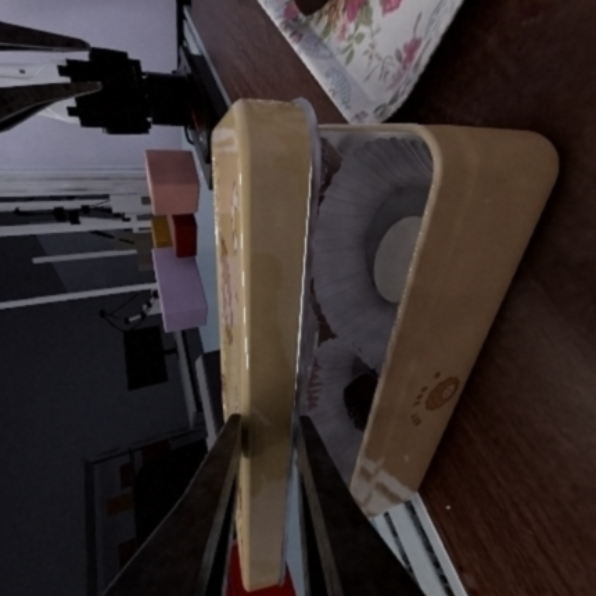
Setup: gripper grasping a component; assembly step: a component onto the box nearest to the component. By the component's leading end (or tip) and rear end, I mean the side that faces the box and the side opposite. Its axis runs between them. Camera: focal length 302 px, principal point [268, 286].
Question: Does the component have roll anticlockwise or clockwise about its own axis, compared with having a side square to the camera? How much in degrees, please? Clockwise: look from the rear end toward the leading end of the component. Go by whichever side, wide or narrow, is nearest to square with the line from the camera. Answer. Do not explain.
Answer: Clockwise, 34 degrees
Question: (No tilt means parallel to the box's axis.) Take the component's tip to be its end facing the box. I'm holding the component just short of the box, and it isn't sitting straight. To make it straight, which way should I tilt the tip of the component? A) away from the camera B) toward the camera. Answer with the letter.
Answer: A
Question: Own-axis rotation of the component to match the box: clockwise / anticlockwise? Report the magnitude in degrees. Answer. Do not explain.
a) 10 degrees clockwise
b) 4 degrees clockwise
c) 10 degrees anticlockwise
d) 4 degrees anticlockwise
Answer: b
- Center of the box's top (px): [299, 331]
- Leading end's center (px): [260, 342]
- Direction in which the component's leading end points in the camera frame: [0.98, -0.06, 0.21]
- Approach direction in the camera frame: [0.92, -0.14, 0.36]
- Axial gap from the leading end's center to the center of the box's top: 21.5 mm
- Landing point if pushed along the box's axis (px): [299, 333]
